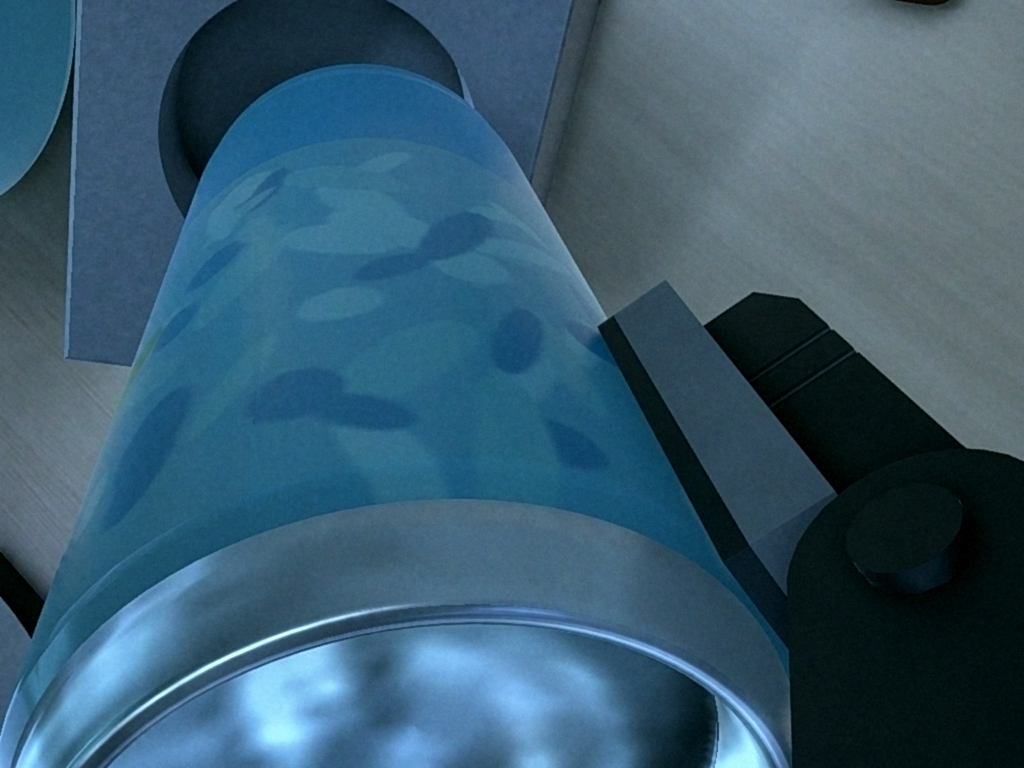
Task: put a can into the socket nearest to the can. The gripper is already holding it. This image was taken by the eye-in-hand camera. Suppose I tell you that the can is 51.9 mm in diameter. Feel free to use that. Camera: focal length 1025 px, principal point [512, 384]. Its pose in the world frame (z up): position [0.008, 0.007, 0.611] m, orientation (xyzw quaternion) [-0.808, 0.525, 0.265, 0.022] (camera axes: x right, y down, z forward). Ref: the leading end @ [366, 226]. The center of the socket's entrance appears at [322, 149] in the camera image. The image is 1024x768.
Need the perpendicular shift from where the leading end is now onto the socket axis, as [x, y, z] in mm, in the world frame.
[3.5, 6.5, 5.0]
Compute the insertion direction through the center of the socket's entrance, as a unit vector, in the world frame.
[0.00, 0.61, -0.80]
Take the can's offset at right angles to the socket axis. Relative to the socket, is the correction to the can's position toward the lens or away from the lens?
Toward the lens
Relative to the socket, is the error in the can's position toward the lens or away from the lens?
Away from the lens
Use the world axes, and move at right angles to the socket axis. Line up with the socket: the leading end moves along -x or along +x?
+x
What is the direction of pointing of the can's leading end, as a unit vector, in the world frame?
[0.00, 0.61, -0.79]
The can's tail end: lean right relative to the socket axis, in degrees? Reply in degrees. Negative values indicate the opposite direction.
1
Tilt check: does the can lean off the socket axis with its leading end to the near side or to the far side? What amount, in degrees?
0°
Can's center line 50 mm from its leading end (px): [380, 367]
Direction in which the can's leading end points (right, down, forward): [-0.16, -0.47, 0.87]
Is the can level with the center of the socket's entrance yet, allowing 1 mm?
No
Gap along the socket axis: 25.0 mm
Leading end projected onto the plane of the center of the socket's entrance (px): [362, 180]
